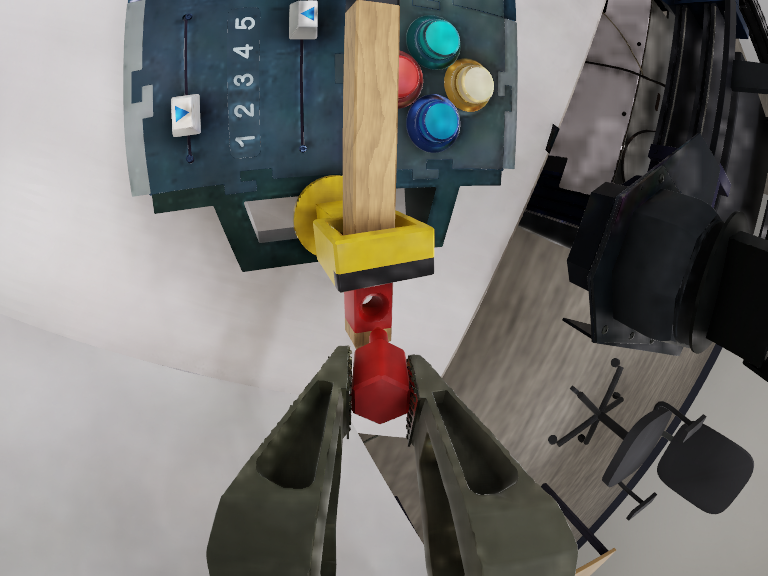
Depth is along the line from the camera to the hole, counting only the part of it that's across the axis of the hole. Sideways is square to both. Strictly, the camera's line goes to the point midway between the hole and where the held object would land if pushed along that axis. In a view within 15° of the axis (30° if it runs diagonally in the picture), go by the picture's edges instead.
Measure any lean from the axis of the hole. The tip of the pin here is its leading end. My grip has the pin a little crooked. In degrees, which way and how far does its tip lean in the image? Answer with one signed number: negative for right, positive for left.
-16°
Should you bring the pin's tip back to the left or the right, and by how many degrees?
The left, 16°
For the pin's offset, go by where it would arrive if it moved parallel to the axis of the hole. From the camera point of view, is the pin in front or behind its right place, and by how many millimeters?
Behind, 7 mm
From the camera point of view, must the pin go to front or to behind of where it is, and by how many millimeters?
To front, 7 mm
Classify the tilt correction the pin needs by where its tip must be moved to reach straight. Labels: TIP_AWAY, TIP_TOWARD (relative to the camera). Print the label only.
TIP_TOWARD
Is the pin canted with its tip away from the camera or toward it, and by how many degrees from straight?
Tip away from the camera, 11°
